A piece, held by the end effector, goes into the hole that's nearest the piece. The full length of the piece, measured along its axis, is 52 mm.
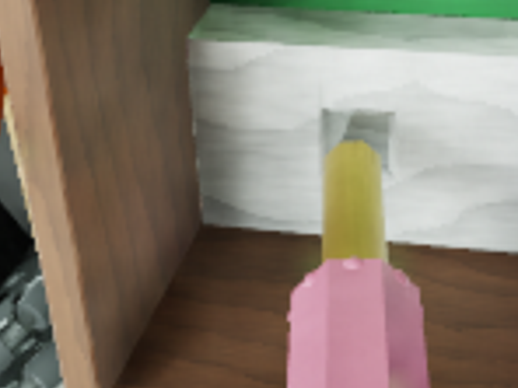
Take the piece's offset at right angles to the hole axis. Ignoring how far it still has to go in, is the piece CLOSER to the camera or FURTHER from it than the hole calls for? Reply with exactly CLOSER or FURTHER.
CLOSER
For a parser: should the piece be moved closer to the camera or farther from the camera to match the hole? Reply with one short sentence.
It should be moved farther from the camera.
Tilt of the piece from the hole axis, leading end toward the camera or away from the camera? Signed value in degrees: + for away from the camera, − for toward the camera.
4
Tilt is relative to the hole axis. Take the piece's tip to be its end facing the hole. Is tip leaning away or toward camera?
away
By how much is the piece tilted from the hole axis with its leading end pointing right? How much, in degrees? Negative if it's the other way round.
-10
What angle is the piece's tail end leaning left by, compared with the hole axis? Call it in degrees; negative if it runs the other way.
-10
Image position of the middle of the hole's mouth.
[358, 145]
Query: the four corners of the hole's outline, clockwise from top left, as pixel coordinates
[322, 110], [394, 115], [393, 179], [324, 173]
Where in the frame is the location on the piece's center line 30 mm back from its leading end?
[355, 314]
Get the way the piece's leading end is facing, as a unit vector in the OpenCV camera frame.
[0.04, -0.58, 0.82]
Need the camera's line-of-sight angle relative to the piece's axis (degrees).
28 degrees
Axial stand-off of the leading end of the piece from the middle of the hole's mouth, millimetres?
8.7 mm
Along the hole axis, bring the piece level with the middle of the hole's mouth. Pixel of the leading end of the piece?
[366, 117]
